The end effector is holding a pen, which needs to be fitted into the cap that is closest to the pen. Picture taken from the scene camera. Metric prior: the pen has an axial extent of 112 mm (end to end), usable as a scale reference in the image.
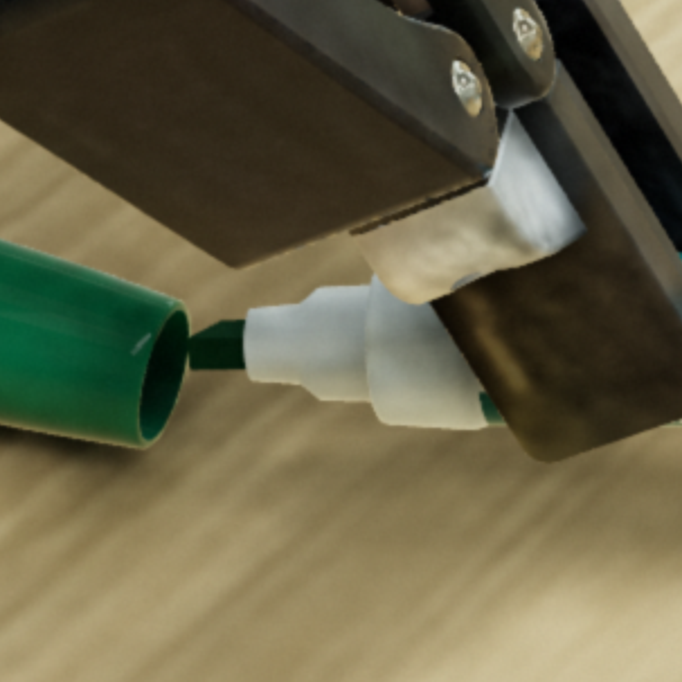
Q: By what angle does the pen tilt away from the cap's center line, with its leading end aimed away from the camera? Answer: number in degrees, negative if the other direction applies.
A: -2
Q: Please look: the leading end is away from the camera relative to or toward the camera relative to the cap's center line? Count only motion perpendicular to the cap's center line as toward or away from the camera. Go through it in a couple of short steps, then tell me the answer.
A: Leading end at (191, 348), cap at (164, 375)
Gap along the axis ≈ 4.3 mm
Pushed straight in, it lands at (150, 338)
Its miss has a component of 22.0 px toward the camera
Scale that way ≈ 2.77 px/mm
Offset = 22.0 / 2.77 = 7.9 mm
Answer: toward
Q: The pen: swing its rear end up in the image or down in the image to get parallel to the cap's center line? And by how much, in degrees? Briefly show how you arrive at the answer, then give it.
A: Leading end at (191, 348)
20 mm back along its center line: (388, 347)
If it were straight, that would be at (380, 398)
The difference has a component of 51.4 px up in the image
At about 10.13 px/mm, that's 51.4 / 10.13 = 5.1 mm
Its rear end leans asin(5.1 / 20) = 15° that way, so its leading end points down in the image
Answer: 15° down
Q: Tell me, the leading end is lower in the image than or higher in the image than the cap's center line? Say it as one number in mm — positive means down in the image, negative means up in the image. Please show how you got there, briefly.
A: Leading end at (191, 348), cap at (164, 375)
Gap along the axis ≈ 4.3 mm
Pushed straight in, it lands at (150, 338)
Its miss has a component of 32.3 px up in the image
Scale that way ≈ 9.94 px/mm
Offset = 32.3 / 9.94 = 3.2 mm
Answer: -3.2
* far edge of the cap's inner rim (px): (181, 379)
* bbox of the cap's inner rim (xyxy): [139, 310, 188, 440]
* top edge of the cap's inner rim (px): (181, 310)
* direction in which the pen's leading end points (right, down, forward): [-0.97, 0.01, 0.25]
